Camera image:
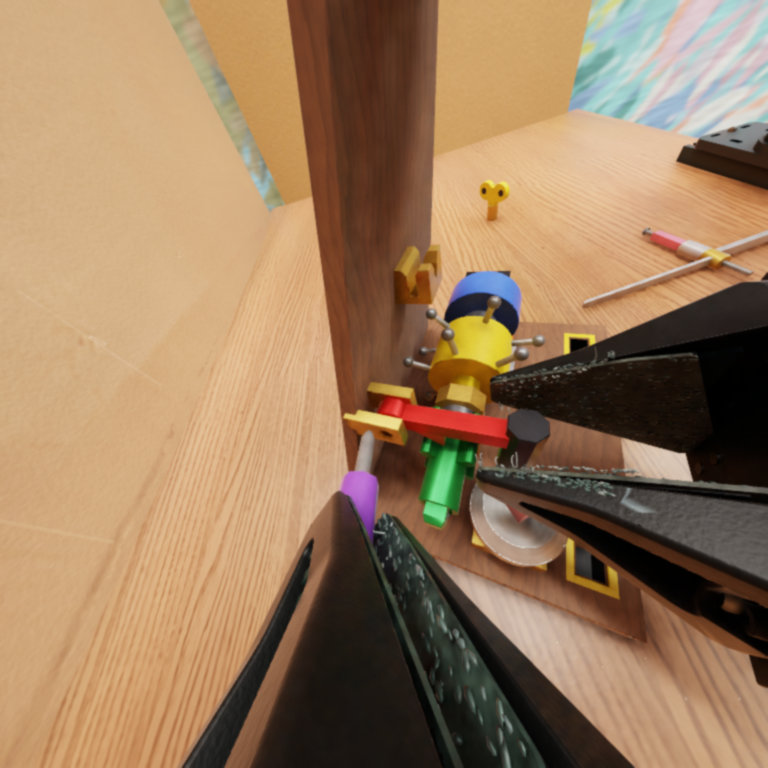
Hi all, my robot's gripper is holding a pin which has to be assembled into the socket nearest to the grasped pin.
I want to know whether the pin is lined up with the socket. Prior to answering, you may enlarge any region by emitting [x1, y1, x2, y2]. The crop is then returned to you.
[290, 380, 410, 500]
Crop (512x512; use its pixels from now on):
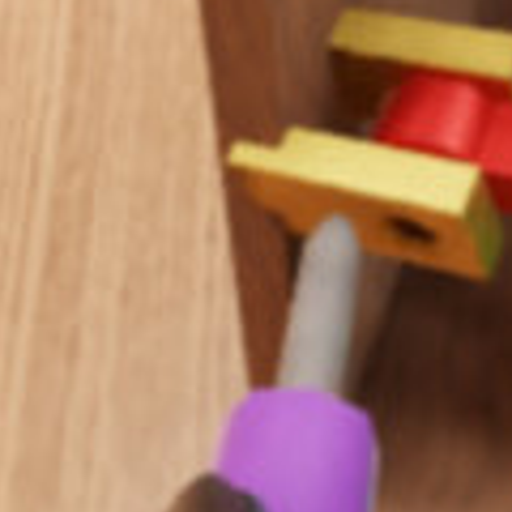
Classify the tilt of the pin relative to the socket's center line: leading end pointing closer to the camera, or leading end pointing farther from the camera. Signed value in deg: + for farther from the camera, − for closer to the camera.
24
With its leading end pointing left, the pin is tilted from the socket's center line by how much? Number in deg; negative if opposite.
10
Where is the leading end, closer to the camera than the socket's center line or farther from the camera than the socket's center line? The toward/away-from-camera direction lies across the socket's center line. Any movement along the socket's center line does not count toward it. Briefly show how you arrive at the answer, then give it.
Leading end at (338, 223), socket at (408, 234)
Gap along the axis ≈ 2.7 mm
Pushed straight in, it lands at (347, 200)
Its miss has a component of 9.0 px closer to the camera
Scale that way ≈ 3.33 px/mm
Offset = 9.0 / 3.33 = 2.7 mm
So: closer
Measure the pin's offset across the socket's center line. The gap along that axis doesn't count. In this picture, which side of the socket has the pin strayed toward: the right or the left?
It has strayed toward the left.
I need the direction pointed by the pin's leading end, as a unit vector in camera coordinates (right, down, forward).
[0.08, -0.58, 0.81]
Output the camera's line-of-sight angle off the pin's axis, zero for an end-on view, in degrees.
47
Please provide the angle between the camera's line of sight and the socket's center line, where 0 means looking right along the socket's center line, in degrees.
70
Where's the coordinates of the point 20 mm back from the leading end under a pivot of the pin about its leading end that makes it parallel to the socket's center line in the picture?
(261, 408)
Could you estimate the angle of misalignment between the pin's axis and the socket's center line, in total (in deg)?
26
